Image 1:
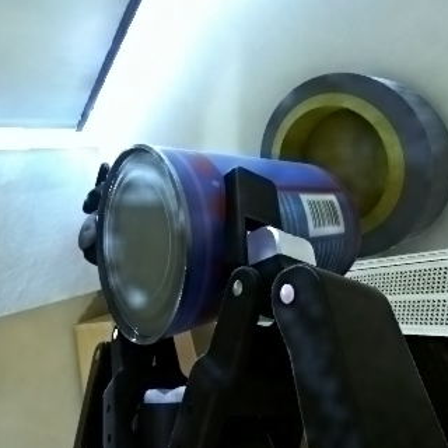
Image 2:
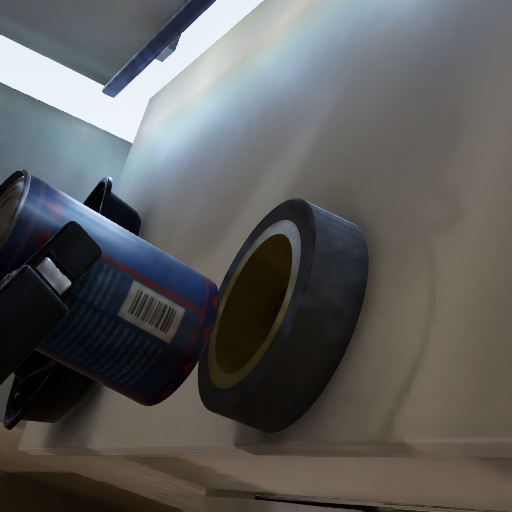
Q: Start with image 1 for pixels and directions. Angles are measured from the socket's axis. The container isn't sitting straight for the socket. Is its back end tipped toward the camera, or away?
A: Toward

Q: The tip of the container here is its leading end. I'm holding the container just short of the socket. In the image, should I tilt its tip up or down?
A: Up

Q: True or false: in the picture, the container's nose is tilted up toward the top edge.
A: False

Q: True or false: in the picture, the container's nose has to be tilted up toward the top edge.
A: True

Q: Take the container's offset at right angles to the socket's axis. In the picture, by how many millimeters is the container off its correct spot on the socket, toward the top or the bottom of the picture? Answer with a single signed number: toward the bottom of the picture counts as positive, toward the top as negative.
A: +33 mm

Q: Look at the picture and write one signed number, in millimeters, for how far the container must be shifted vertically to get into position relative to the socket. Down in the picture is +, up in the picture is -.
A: -33 mm

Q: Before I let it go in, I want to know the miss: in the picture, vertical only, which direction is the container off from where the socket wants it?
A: Down
